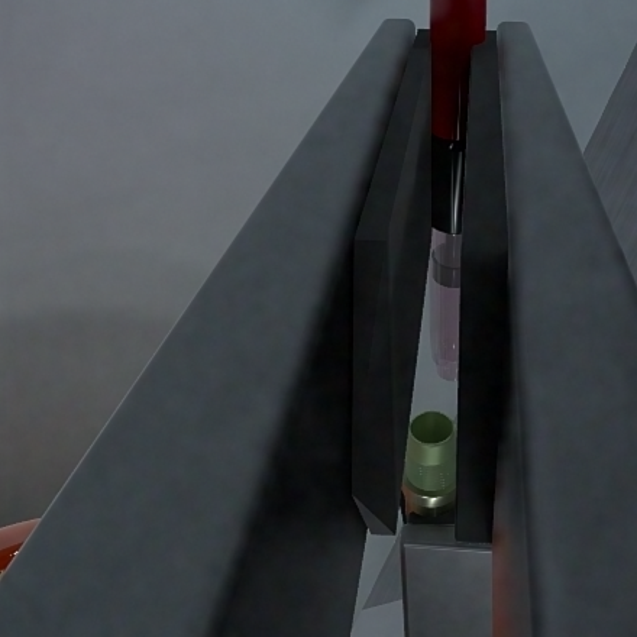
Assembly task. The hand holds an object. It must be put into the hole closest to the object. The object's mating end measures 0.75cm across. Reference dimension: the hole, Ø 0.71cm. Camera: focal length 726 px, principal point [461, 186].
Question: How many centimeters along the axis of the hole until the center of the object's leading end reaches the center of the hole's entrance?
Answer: 1.32 cm
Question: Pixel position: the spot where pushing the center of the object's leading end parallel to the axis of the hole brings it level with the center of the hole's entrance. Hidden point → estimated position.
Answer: [452, 429]
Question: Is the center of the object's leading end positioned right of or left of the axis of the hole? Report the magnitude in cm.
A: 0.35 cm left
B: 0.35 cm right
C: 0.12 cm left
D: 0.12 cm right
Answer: B
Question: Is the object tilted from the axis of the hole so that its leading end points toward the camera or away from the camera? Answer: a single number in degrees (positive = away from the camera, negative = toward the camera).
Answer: 6
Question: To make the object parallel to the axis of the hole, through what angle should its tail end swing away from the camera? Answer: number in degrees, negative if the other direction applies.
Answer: 6
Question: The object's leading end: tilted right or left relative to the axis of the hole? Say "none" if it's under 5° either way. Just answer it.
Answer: none
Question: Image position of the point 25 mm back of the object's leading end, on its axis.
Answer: [454, 244]
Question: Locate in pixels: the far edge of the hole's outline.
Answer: [431, 411]
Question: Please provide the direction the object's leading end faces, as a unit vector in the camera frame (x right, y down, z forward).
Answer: [-0.02, 0.84, 0.54]
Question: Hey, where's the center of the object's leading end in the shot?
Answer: [452, 368]
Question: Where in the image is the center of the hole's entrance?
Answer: [431, 427]
